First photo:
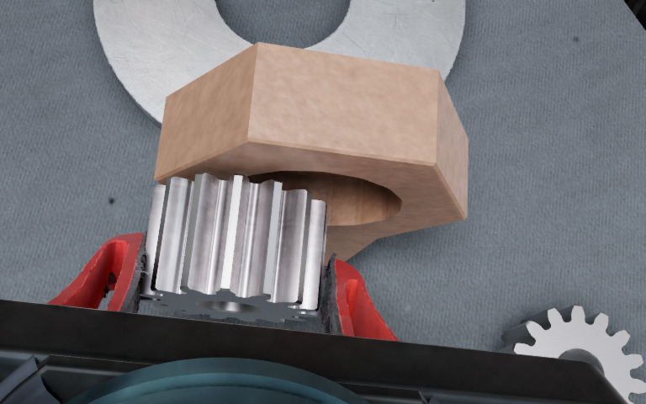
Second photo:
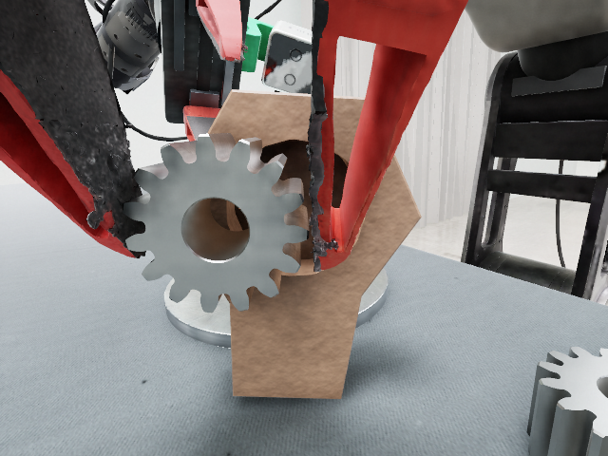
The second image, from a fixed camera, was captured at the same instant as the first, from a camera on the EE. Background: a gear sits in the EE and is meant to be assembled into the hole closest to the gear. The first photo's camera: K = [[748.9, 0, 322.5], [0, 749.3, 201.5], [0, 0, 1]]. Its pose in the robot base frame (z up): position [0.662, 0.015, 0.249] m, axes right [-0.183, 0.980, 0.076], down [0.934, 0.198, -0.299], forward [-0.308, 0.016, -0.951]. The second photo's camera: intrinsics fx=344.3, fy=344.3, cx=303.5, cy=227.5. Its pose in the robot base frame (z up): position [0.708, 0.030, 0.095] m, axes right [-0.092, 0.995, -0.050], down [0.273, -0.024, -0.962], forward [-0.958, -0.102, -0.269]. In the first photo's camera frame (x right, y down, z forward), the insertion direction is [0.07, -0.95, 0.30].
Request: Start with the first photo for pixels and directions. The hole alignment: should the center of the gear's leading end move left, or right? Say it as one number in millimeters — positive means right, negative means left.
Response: 17.9

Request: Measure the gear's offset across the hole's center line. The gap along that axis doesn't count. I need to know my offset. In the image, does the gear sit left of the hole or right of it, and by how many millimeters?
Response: Left of it, 17.9 mm

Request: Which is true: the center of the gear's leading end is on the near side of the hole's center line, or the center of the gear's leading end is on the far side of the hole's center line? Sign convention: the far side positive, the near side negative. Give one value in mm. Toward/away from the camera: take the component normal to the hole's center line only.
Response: -3.0

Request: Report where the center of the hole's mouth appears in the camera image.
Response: (315, 201)

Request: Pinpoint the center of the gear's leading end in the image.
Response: (241, 202)

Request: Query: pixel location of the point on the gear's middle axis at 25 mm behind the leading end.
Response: (229, 304)

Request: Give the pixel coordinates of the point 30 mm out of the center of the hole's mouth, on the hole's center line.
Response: (305, 321)

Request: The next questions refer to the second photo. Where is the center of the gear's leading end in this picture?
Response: (235, 206)

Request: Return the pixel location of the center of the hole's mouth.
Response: (296, 211)

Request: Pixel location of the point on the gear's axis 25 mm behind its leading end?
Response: (216, 230)

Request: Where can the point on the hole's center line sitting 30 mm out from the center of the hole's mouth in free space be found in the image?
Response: (295, 241)

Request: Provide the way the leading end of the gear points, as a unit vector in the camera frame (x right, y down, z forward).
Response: [-0.01, -0.27, 0.96]

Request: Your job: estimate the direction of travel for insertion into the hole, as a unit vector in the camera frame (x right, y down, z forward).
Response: [-0.02, -0.27, 0.96]

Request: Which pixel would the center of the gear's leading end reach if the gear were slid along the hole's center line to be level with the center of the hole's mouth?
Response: (237, 204)

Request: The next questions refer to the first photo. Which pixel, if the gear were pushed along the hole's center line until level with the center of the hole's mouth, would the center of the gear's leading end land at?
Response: (243, 190)
